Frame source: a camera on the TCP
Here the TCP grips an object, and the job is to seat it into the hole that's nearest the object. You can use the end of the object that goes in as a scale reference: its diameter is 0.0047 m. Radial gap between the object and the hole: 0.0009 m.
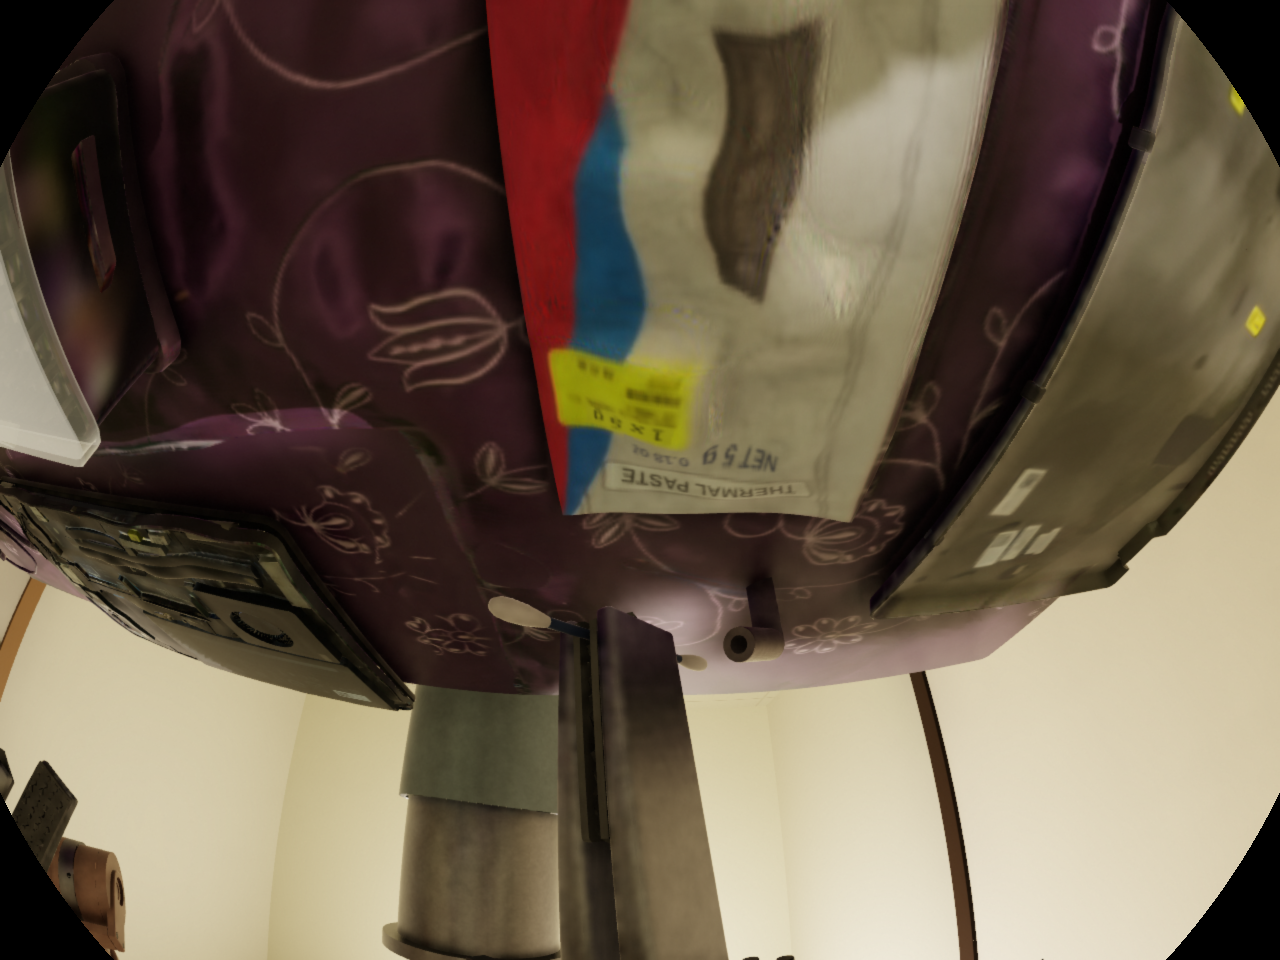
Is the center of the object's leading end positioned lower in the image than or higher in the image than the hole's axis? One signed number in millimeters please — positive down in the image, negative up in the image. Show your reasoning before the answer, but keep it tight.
Leading end at [704, 665], hole at [738, 644]
Gap along the axis ≈ 16.6 mm
Pushed straight in, it lands at [731, 663]
Its miss has a component of 19.2 px down in the image
Scale that way ≈ 2.94 px/mm
Offset = 19.2 / 2.94 = 6.5 mm
Final answer: 6.5
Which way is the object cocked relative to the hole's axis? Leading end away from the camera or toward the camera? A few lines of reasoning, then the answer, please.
If it were straight, the object would be seen about 32° from end-on
It's seen about 30° from end-on
Its back end leans 32 - 30 = 2° toward the camera, so its leading end points away from the camera
Final answer: away
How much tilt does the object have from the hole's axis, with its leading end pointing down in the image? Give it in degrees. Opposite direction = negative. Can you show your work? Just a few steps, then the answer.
Leading end at [704, 665]
50 mm back along its center line: [596, 636]
If it were straight, that would be at [588, 667]
The difference has a component of 31.3 px up in the image
At about 4.3 px/mm, that's 31.3 / 4.3 = 7.3 mm
Its back end leans asin(7.3 / 50) = 8° that way, so its leading end points down in the image
Final answer: 8
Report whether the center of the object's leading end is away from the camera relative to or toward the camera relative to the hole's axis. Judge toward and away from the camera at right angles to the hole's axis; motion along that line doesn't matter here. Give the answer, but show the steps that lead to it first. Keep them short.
Leading end at [704, 665], hole at [738, 644]
Gap along the axis ≈ 16.6 mm
Pushed straight in, it lands at [731, 663]
Its miss has a component of 7.9 px away from the camera
Scale that way ≈ 2.63 px/mm
Offset = 7.9 / 2.63 = 3.0 mm
Final answer: away
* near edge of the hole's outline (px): [747, 644]
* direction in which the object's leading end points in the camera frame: [0.59, 0.42, 0.69]
